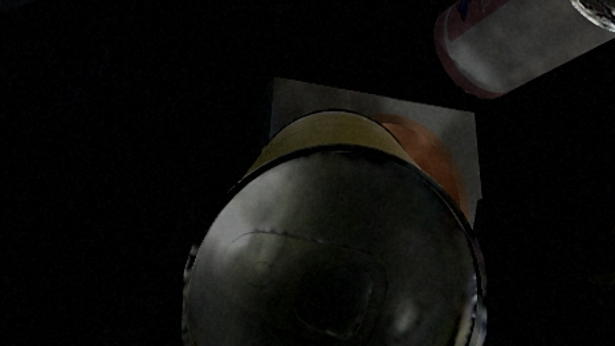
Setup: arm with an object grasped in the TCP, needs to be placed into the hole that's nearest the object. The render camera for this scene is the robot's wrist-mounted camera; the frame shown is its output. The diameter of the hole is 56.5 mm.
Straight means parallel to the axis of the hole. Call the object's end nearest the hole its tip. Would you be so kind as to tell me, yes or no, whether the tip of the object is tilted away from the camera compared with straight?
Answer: Yes
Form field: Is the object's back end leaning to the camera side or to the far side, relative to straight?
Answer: The back end leans 29.6° to the camera side.
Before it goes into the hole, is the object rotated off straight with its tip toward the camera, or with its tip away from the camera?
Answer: It's rotated with its tip away from the camera.
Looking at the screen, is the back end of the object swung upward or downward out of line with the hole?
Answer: downward
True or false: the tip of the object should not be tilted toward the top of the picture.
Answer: True
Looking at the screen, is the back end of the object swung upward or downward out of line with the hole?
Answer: downward
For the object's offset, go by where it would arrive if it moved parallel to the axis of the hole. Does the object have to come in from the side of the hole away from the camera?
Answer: No
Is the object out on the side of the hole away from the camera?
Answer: No
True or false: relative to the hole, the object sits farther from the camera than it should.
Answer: False
